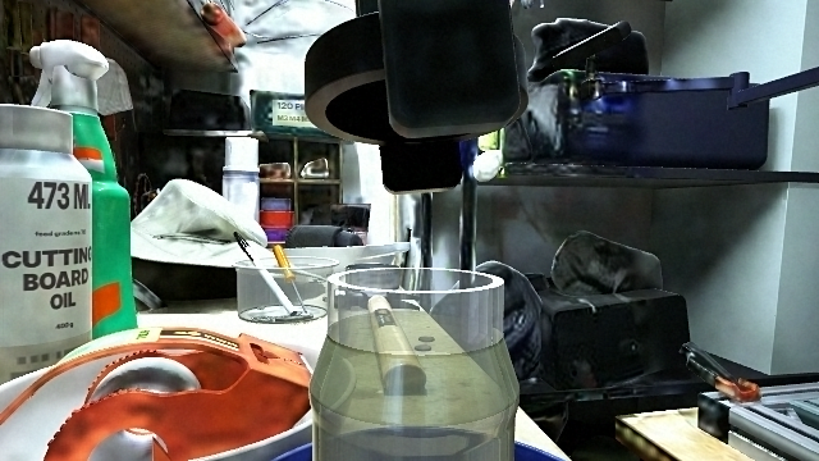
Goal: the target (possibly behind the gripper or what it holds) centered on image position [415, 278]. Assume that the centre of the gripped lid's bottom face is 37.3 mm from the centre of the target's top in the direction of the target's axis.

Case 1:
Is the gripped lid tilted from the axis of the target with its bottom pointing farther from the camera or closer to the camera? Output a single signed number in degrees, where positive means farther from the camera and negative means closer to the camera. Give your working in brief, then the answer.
Bottom at (416, 115)
10 mm back along its center line: (414, 73)
If it were straight, that would be at (416, 70)
The difference has a component of 2.0 px farther from the camera
At about 1.25 px/mm, that's 2.0 / 1.25 = 1.6 mm
Its tail end leans asin(1.6 / 10) = 9° that way, so its bottom points closer to the camera
Answer: -9

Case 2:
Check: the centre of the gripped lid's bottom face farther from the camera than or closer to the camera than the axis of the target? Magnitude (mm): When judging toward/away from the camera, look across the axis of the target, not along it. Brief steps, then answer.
Bottom at (416, 115), target at (415, 278)
Gap along the axis ≈ 37.3 mm
Pushed straight on, it lands at (413, 278)
Its miss has a component of 0.1 px closer to the camera
Scale that way ≈ 0.62 px/mm
Offset = 0.1 / 0.62 = 0.2 mm
Answer: 0.2 mm closer

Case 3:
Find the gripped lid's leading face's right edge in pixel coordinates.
(525, 111)

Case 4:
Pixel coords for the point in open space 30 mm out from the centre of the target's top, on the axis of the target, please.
(417, 147)

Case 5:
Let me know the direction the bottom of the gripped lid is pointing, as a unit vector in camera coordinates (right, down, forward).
[0.03, 0.99, -0.12]

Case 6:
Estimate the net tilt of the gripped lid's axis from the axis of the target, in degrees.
10
